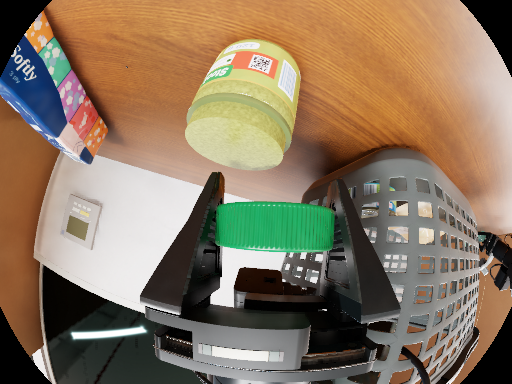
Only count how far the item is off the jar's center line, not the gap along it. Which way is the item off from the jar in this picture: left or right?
right
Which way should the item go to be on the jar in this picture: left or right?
left
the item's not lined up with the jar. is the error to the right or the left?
to the right
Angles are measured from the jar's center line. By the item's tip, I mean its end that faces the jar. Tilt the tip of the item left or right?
Right
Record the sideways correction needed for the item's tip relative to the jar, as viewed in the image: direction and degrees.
Right, 9°
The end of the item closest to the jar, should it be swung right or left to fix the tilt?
It should be swung right.
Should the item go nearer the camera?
Yes
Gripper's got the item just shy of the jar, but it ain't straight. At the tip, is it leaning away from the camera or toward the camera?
Toward
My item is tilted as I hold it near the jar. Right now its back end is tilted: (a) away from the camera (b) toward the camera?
a
